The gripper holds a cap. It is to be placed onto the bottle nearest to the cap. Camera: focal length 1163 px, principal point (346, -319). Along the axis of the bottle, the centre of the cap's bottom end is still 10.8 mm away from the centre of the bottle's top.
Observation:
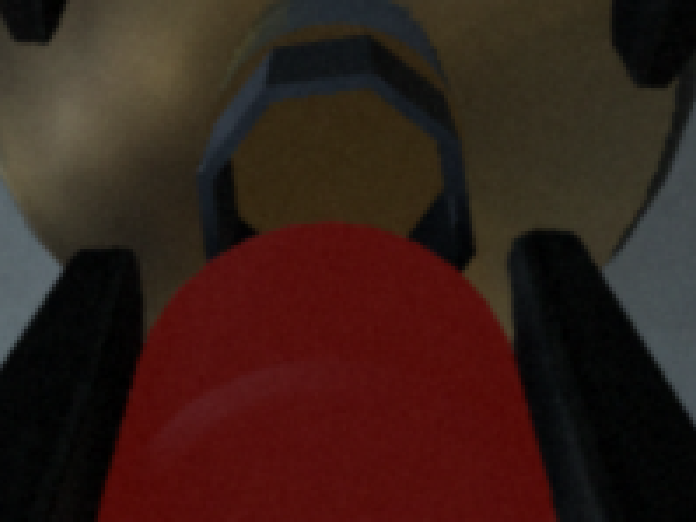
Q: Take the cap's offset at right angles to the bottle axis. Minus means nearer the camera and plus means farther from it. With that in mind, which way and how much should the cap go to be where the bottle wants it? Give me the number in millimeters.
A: -11.0 mm

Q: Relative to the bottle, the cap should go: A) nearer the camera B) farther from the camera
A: A

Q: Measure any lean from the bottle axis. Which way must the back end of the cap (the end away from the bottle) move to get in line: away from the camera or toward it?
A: Toward it

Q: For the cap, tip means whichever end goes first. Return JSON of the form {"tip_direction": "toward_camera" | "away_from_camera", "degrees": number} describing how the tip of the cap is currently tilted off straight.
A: {"tip_direction": "toward_camera", "degrees": 5}
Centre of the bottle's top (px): (336, 216)
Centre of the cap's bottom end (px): (326, 403)
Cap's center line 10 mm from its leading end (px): (327, 489)
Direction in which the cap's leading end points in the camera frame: [-0.02, -0.01, 1.00]
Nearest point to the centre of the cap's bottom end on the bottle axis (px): (337, 265)
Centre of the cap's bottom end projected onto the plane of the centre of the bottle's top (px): (327, 340)
